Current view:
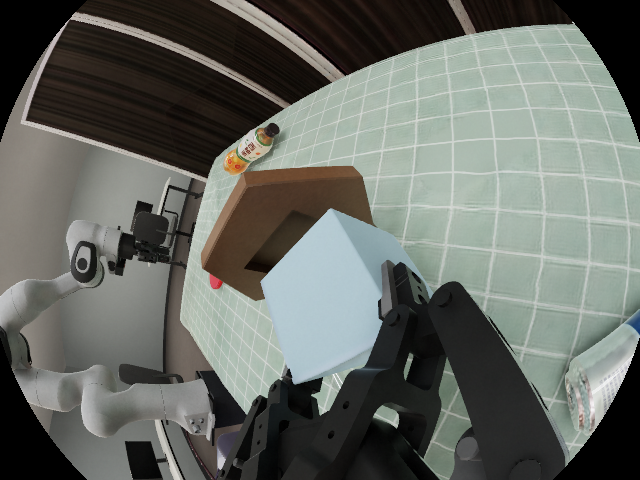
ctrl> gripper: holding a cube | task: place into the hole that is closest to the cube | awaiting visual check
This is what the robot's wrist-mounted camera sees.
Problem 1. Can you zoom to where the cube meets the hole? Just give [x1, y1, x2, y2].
[90, 20, 450, 380]
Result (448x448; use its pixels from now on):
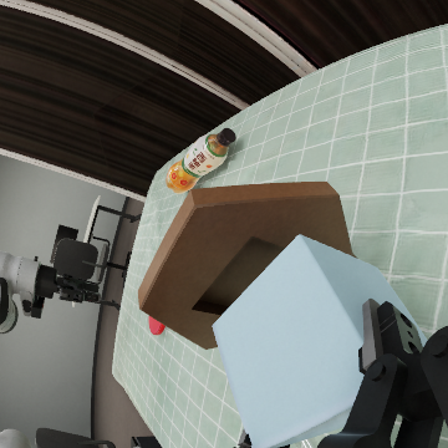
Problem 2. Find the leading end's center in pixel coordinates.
(297, 297)
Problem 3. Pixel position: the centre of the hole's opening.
(259, 287)
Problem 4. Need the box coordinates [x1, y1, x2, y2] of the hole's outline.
[189, 233, 326, 323]
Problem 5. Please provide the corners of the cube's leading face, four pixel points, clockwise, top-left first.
(290, 229), (377, 266), (301, 335), (208, 328)
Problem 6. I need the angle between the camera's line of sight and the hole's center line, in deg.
53.5
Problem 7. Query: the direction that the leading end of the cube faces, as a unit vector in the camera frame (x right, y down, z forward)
[-0.36, -0.73, 0.58]
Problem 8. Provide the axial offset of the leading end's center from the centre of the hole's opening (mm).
36.2
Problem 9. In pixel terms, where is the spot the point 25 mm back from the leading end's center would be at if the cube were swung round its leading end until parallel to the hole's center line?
(317, 335)
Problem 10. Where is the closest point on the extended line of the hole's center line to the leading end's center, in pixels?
(278, 331)
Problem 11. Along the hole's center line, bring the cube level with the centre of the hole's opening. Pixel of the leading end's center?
(274, 252)
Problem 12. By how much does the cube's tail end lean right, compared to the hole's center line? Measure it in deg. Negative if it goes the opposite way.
-1.1
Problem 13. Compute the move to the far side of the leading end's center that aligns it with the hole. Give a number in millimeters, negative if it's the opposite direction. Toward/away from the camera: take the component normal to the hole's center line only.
26.5
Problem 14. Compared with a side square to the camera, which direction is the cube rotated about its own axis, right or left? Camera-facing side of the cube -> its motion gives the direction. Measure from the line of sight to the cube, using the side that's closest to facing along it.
left
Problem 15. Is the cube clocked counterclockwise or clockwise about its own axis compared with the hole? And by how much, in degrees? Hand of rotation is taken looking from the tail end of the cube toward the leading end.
0.9° counterclockwise
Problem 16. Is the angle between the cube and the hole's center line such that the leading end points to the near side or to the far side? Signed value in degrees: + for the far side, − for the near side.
-1.2
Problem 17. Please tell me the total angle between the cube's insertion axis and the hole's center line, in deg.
1.6
